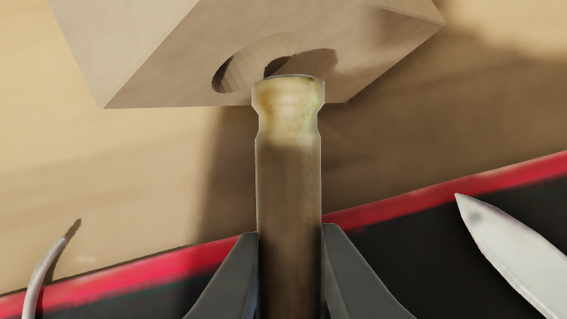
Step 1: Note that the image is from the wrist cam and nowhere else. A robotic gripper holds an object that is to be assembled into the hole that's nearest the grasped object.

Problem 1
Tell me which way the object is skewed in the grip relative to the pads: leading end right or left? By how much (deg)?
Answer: left, 3 degrees

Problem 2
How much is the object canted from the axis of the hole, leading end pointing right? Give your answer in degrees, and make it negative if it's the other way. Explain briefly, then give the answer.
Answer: Leading end at (287, 78)
30 mm back along its center line: (294, 228)
If it were straight, that would be at (361, 209)
The difference has a component of 68.3 px left
At about 5.13 px/mm, that's 68.3 / 5.13 = 13.3 mm
Its rear end leans asin(13.3 / 30) = 26° that way, so its leading end points right
Answer: +26

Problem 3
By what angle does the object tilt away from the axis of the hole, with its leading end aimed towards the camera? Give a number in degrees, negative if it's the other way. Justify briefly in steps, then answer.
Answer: If it were straight, the object would be seen about 70° from end-on
It's seen about 79° from end-on
Its rear end leans 79 - 70 = 9° farther from the camera, so its leading end points closer to the camera
Answer: +9

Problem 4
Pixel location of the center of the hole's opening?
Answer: (255, 64)

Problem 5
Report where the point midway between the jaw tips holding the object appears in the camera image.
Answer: (288, 252)

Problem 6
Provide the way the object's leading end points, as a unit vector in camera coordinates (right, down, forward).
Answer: [-0.04, -1.00, 0.04]

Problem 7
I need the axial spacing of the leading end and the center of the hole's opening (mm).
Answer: 5.9 mm

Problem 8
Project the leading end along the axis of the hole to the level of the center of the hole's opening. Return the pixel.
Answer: (274, 54)

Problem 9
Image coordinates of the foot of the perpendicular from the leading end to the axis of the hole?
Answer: (268, 88)
